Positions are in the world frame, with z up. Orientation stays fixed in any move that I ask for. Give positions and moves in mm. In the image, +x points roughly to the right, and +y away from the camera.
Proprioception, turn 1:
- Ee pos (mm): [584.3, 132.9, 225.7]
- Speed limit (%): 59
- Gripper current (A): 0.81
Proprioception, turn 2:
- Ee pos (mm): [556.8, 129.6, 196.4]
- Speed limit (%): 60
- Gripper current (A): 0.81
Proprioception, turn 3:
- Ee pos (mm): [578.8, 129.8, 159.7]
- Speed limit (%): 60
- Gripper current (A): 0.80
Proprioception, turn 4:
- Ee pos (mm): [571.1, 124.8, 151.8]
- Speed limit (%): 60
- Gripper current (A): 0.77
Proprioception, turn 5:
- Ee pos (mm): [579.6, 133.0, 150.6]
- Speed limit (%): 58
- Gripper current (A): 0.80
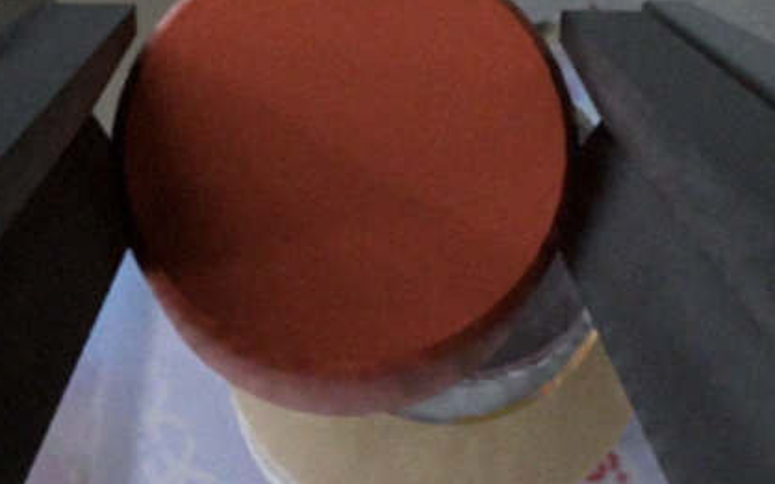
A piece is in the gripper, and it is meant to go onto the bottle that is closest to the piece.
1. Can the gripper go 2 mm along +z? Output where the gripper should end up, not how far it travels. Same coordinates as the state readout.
[579.6, 133.0, 152.6]
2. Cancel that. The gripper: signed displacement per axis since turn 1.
[-4.7, 0.1, -75.1]
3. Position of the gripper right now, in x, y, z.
[579.6, 133.0, 150.6]
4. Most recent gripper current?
0.80 A
